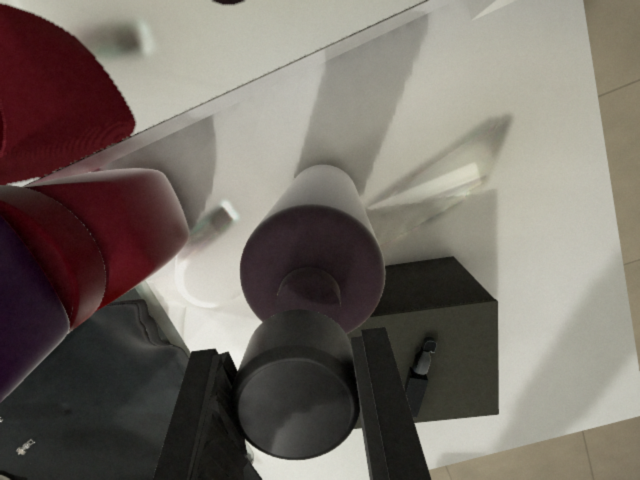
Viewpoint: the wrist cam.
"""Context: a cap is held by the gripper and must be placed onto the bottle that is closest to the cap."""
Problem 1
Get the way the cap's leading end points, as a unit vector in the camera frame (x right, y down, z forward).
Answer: [-0.01, -0.23, 0.97]

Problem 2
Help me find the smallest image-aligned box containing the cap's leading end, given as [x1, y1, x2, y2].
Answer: [246, 308, 352, 402]

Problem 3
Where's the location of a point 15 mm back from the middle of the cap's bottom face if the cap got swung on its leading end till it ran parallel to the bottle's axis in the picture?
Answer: (294, 392)

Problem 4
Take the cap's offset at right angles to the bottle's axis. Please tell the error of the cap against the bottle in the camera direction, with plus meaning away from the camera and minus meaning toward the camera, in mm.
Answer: +3.1 mm

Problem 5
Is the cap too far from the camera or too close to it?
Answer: Too far from the camera, by 3.1 mm.

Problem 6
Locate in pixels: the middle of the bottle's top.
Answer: (307, 308)

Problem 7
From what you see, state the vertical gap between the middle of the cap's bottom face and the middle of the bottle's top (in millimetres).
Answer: 25.1 mm

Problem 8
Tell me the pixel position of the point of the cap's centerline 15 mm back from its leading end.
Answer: (296, 388)

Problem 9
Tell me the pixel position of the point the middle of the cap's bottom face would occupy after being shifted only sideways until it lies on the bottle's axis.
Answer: (301, 349)

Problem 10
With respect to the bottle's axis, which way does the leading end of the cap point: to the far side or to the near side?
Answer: far side

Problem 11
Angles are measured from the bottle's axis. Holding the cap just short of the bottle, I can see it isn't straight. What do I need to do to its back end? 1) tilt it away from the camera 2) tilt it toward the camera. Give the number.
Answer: 1

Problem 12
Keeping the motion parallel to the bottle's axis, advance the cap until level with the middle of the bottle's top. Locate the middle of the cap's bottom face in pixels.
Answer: (305, 315)

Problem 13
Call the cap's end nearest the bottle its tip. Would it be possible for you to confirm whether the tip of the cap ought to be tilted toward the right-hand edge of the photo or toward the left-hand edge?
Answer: It ought to be tilted toward the right-hand edge.

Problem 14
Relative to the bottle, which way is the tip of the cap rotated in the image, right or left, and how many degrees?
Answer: Left, 2 degrees

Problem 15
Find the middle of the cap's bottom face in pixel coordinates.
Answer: (299, 357)
